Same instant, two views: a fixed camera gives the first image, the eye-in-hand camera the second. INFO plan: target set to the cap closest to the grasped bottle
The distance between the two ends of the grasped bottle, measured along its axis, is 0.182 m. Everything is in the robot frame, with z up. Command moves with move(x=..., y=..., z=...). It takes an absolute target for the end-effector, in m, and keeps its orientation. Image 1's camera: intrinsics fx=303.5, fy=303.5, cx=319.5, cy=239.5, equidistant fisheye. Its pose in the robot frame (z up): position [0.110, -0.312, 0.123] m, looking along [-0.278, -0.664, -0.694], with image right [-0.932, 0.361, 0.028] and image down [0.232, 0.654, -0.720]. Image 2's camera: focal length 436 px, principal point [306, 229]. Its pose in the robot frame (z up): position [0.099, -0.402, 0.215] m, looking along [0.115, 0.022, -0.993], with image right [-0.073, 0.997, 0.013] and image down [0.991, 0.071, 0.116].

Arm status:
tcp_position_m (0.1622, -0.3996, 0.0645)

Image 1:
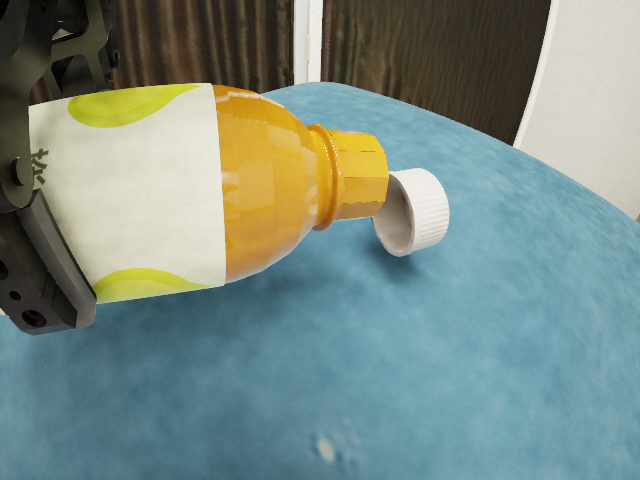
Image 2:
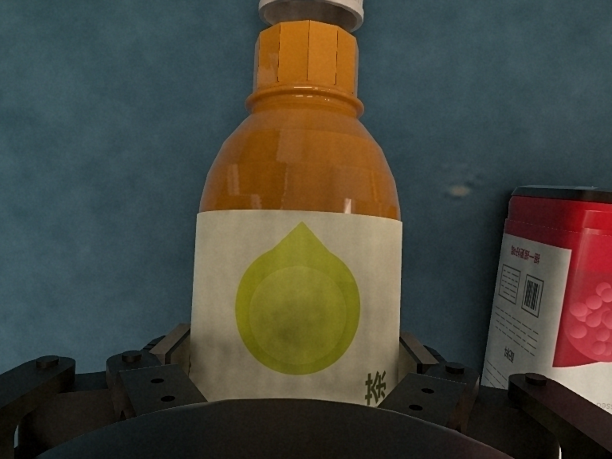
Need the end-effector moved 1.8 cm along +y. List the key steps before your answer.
Now at (0.1622, -0.3996, 0.0645)
Move by (0.0000, 0.0180, 0.0000)
x: 0.1622 + 0.0000 = 0.1622
y: -0.3996 + 0.0180 = -0.3816
z: 0.0645 + 0.0000 = 0.0645
Answer: move(x=0.1622, y=-0.3816, z=0.0645)
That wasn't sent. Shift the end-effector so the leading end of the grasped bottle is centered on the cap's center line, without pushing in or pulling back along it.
move(x=0.1622, y=-0.3991, z=0.0396)
